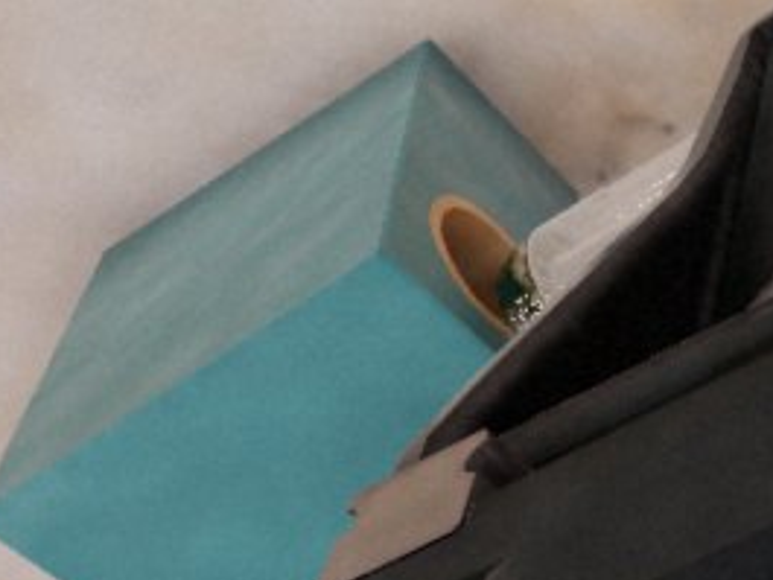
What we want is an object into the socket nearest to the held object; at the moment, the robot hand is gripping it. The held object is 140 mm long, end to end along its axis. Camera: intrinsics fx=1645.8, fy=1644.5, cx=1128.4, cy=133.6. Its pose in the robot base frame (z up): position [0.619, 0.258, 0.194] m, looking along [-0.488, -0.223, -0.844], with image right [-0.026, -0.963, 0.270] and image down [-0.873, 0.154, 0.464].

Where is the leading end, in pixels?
(528, 315)
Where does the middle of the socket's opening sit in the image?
(494, 272)
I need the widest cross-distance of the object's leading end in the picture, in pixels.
122 px
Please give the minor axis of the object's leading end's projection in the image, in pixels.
60 px
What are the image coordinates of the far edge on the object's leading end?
(552, 298)
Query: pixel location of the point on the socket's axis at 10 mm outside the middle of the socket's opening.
(572, 221)
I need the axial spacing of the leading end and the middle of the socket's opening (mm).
2.4 mm
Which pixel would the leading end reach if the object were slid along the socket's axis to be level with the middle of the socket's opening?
(509, 328)
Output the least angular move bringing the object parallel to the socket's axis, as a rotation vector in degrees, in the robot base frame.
[6, 3, -1]
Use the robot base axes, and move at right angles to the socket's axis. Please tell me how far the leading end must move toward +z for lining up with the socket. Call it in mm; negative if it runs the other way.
-7.3
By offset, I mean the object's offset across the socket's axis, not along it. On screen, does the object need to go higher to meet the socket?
Yes
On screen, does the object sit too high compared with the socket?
No
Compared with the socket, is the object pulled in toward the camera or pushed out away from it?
Pulled in
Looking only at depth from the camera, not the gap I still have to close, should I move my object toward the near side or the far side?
Toward the far side.
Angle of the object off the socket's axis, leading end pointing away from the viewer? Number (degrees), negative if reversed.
6
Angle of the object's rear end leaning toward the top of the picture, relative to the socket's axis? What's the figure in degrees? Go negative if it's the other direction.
-2
